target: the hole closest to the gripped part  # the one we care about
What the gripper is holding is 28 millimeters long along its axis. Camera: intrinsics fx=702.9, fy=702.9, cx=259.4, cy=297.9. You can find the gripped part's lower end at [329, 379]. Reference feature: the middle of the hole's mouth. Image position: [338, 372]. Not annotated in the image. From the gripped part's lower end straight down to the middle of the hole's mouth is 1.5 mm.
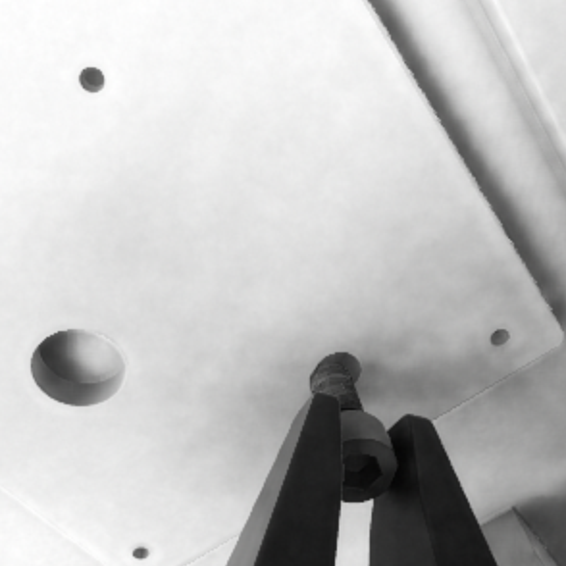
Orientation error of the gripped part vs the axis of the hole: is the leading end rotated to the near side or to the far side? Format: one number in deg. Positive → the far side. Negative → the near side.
5.8
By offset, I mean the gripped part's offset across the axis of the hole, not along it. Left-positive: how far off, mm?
2 mm
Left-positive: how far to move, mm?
-2 mm
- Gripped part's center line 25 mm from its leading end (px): [354, 459]
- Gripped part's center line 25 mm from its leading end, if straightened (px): [357, 471]
